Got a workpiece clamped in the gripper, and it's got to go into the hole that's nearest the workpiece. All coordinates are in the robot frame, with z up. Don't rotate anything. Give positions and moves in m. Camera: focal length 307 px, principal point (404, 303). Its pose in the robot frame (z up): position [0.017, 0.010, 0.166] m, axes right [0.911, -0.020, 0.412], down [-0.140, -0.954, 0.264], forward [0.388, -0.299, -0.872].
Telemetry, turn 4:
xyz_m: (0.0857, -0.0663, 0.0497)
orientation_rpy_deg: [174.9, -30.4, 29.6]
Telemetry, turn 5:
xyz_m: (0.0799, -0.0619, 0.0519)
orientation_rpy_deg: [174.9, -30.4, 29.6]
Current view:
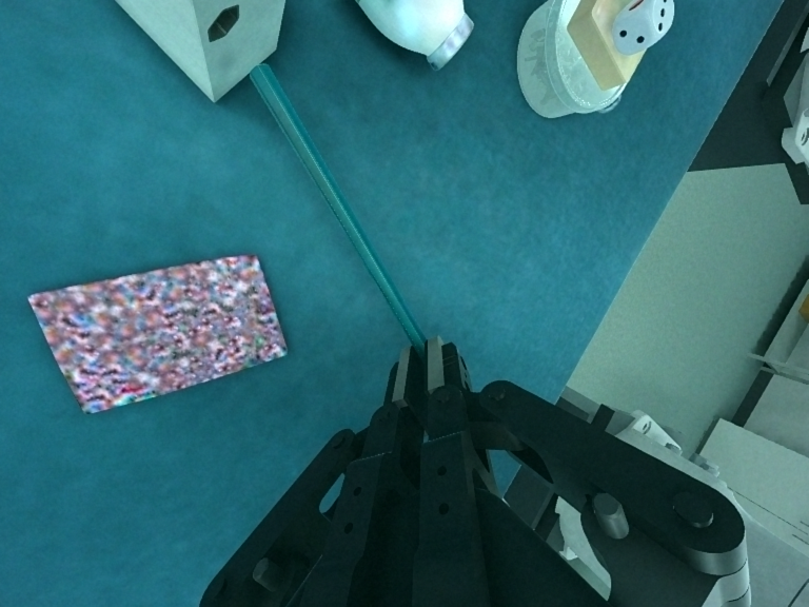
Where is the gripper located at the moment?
(0.0799, -0.0619, 0.0519)
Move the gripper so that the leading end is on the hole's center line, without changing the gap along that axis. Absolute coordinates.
(0.0787, -0.0629, 0.0615)
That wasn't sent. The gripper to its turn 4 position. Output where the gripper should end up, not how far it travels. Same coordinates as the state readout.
(0.0857, -0.0663, 0.0497)
